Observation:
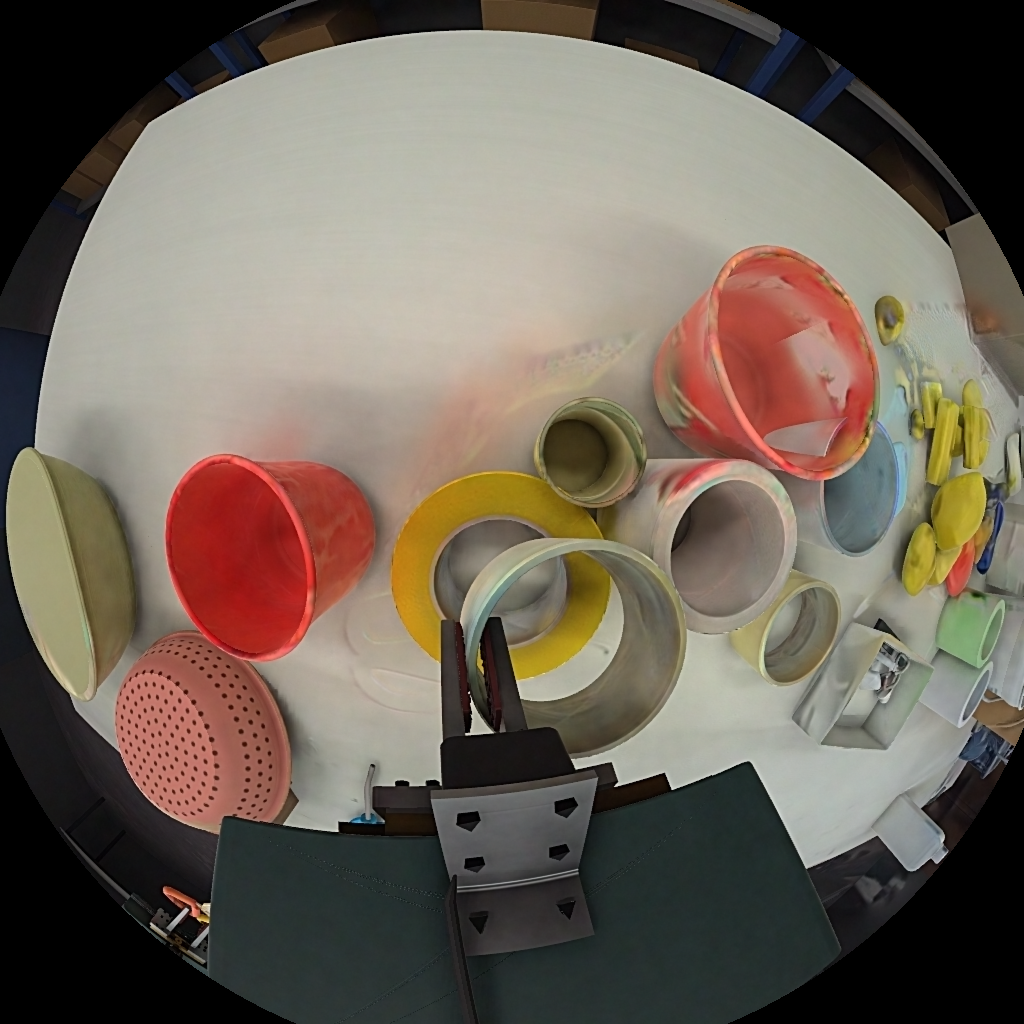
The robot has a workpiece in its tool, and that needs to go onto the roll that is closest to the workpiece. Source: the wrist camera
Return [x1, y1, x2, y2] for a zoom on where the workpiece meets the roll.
[270, 350, 810, 890]
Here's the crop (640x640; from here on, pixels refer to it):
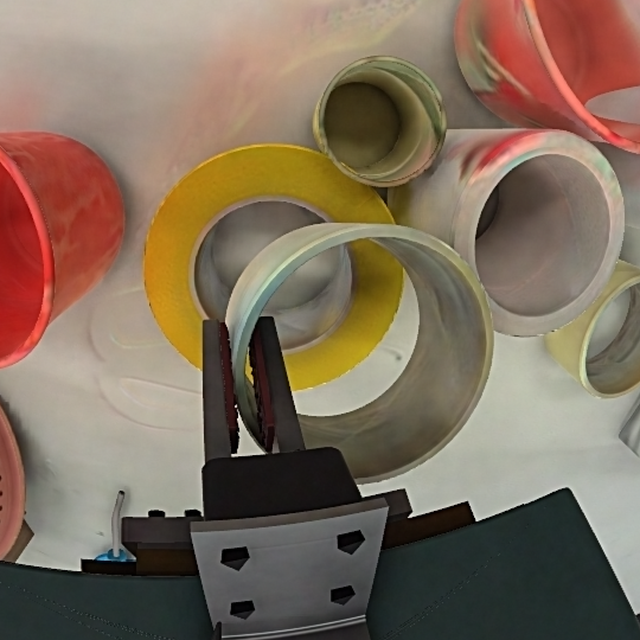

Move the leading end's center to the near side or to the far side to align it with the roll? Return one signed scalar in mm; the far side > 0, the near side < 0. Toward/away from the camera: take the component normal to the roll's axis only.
-10.8

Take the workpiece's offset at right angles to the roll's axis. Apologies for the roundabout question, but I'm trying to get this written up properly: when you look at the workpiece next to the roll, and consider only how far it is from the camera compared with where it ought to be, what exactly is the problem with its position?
It's too far from the camera

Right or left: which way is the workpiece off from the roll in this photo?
It's off to the right.

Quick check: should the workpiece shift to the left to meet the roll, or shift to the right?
It should shift to the left.

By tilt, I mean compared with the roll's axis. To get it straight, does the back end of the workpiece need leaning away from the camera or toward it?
Away from the camera

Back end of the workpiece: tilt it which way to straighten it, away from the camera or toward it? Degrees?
Away from the camera, 10°
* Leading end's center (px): (331, 328)
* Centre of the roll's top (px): (272, 280)
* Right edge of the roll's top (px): (405, 271)
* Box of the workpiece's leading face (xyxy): [224, 222, 426, 423]
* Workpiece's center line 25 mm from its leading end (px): (349, 343)
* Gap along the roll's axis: 38.3 mm
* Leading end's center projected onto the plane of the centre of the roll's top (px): (325, 297)
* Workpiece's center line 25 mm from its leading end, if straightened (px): (337, 355)
